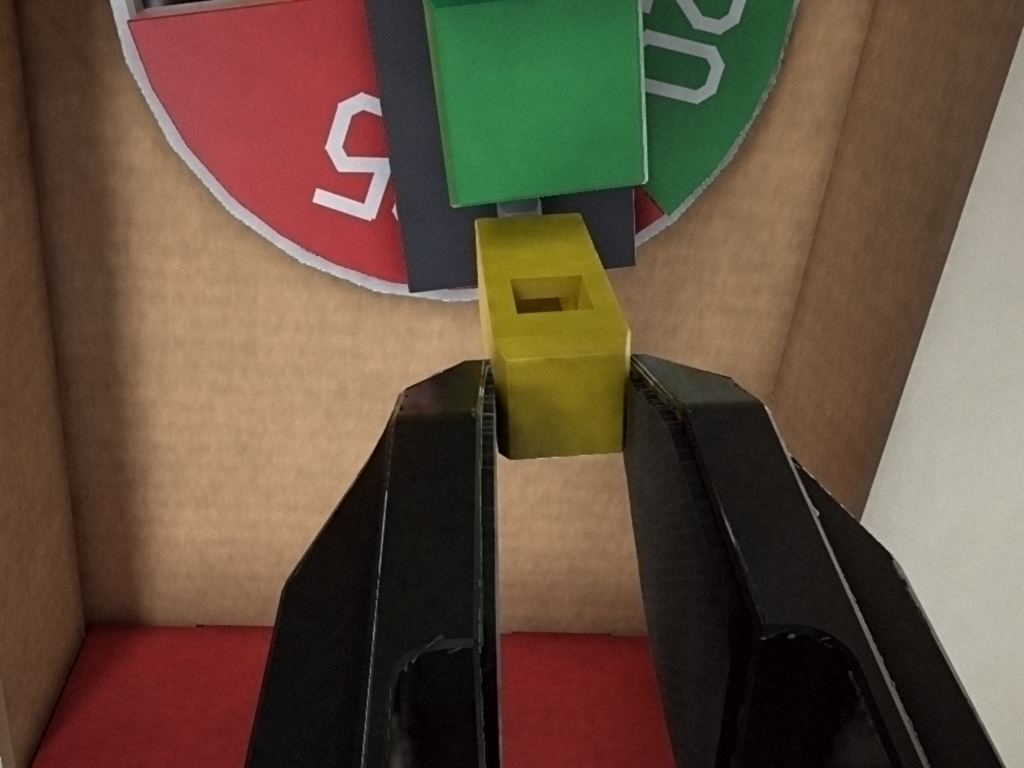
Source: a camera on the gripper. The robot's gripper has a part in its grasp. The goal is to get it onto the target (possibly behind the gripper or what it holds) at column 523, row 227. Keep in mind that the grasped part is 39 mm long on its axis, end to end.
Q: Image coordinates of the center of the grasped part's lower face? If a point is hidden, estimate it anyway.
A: (528, 264)
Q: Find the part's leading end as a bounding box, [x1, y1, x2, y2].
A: [474, 212, 580, 314]
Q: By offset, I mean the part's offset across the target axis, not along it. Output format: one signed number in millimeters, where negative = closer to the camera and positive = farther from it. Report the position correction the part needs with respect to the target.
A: 3.2
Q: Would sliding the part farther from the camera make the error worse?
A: No
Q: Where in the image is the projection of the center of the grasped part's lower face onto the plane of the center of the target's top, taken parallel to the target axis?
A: (513, 210)
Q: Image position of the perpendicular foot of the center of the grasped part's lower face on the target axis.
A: (540, 283)
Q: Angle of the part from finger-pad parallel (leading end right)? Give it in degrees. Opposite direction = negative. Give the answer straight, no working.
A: -3
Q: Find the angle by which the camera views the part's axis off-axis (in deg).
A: 23°
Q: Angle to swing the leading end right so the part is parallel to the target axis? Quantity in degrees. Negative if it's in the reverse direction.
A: -1
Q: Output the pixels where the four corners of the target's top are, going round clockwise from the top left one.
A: (503, 212), (540, 207), (542, 242), (506, 246)
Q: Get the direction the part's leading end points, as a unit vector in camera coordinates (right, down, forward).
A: [-0.08, -0.48, 0.87]
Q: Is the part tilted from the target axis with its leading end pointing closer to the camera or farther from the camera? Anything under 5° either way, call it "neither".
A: neither
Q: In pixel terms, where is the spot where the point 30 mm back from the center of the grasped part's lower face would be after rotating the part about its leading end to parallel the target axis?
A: (558, 364)
